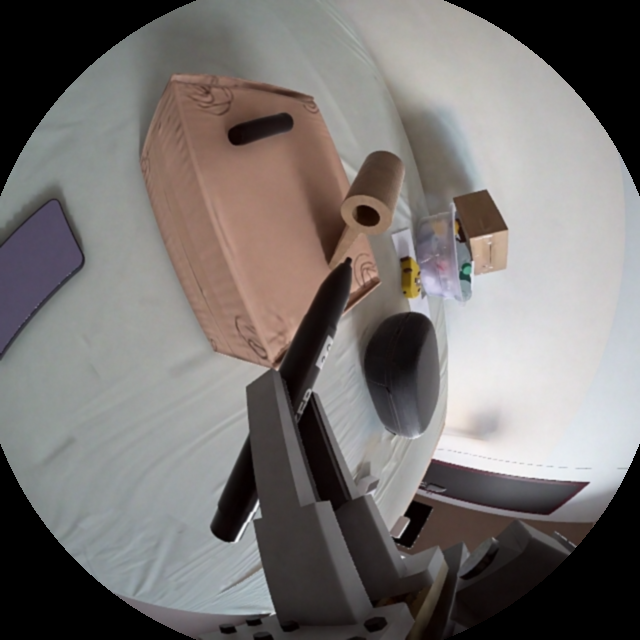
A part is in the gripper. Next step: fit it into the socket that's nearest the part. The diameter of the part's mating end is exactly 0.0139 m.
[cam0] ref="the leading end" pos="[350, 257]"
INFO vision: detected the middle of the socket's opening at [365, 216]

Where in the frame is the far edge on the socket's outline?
[362, 225]
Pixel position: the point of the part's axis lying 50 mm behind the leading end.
[308, 349]
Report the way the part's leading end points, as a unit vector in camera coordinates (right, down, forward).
[0.38, -0.85, 0.37]
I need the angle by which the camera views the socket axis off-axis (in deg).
43°
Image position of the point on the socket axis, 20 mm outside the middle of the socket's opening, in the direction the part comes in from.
[355, 243]
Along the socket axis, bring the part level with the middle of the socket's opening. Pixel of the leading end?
[362, 225]
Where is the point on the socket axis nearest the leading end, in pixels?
[353, 247]
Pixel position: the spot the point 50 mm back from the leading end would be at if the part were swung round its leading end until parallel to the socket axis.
[312, 352]
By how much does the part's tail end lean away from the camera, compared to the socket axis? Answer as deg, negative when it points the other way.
-3
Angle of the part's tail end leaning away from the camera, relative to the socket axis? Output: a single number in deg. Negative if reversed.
-3
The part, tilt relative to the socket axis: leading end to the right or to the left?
right
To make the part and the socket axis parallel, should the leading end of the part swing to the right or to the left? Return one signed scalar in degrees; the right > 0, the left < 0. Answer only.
-2
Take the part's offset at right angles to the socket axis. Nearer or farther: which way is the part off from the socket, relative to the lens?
Farther
